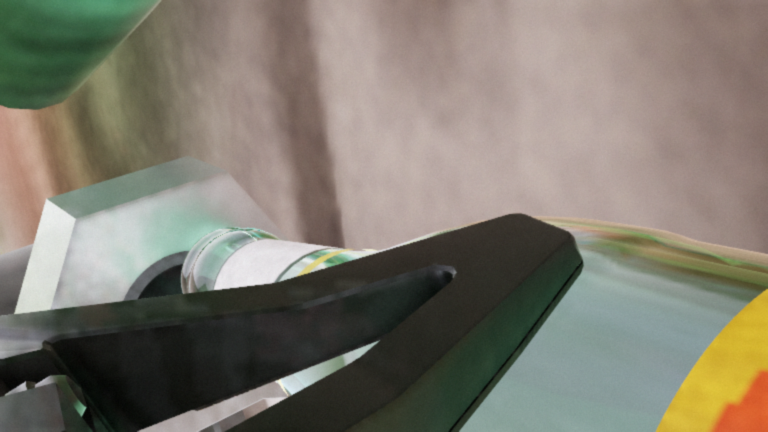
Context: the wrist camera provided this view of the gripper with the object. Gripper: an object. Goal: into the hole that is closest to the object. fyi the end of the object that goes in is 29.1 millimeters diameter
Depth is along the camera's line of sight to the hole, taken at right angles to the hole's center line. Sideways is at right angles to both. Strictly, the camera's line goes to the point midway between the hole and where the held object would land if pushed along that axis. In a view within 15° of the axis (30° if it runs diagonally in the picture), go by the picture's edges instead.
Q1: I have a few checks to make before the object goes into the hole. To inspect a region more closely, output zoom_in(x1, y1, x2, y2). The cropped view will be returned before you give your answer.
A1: zoom_in(100, 92, 440, 432)
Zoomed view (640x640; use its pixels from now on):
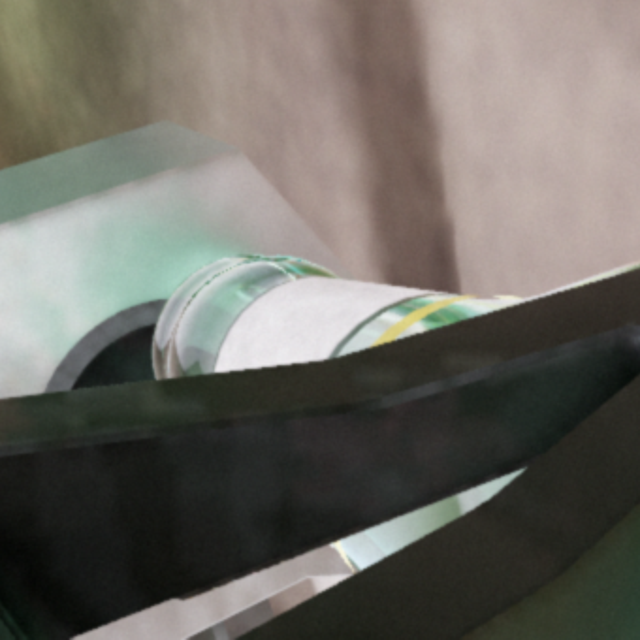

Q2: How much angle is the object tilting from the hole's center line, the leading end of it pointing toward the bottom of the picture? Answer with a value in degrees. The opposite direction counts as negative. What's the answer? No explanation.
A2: +2

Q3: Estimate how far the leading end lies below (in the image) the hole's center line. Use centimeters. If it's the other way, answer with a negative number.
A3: -1.55

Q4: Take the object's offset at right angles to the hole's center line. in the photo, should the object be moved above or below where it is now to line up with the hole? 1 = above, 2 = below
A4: 2

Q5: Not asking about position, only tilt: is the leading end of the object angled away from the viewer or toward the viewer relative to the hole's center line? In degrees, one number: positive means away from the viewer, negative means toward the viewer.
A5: +5

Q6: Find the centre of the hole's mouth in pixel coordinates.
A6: [160, 423]

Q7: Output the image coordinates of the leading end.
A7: [234, 342]

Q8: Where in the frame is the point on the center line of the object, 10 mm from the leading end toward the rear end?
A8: [264, 356]

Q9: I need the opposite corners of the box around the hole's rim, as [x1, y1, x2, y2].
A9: [58, 321, 253, 521]

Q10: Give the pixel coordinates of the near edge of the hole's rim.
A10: [80, 373]

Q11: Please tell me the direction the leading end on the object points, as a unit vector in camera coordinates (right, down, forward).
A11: [-0.57, -0.14, 0.81]

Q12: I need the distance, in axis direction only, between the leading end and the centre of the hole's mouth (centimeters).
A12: 0.65 cm

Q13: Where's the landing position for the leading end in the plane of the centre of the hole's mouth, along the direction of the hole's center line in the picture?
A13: [214, 330]
